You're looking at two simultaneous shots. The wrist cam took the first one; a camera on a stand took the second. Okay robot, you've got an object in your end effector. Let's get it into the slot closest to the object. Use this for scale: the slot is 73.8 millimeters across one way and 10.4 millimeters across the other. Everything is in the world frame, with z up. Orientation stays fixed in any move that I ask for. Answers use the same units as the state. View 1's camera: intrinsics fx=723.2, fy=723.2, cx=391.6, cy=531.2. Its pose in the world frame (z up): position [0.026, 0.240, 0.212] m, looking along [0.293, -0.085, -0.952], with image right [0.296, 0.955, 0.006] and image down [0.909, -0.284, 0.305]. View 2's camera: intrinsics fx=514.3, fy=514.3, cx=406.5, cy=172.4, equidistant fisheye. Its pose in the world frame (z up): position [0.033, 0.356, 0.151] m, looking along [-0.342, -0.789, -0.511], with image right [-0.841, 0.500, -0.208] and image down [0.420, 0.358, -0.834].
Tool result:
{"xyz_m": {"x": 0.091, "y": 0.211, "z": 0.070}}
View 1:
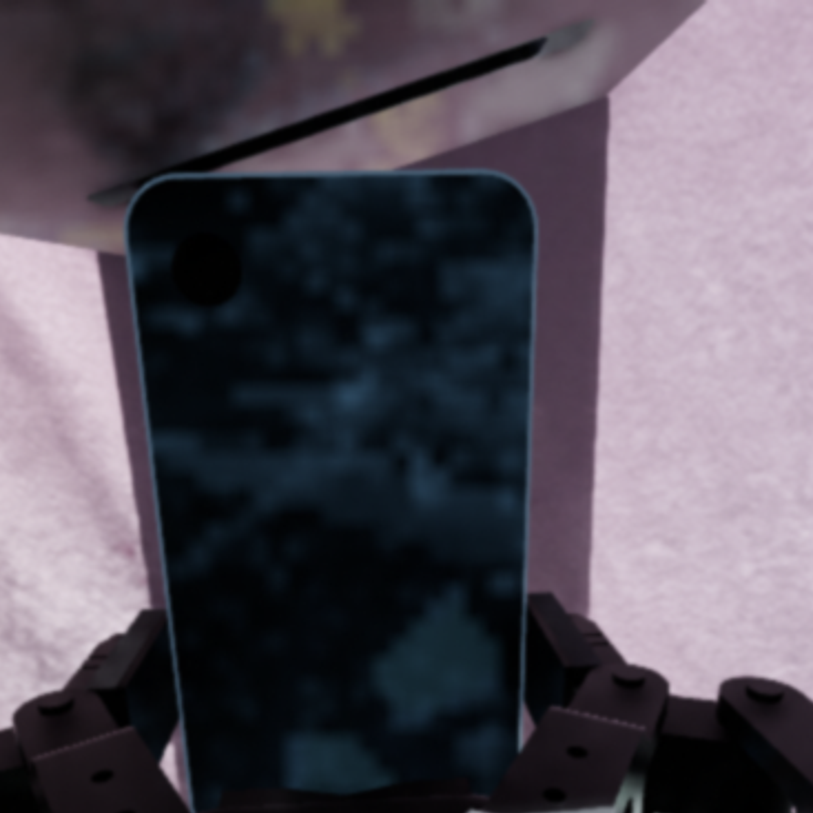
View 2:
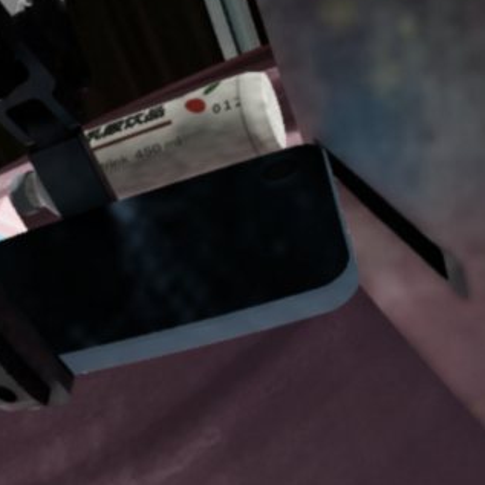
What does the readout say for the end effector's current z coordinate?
0.070
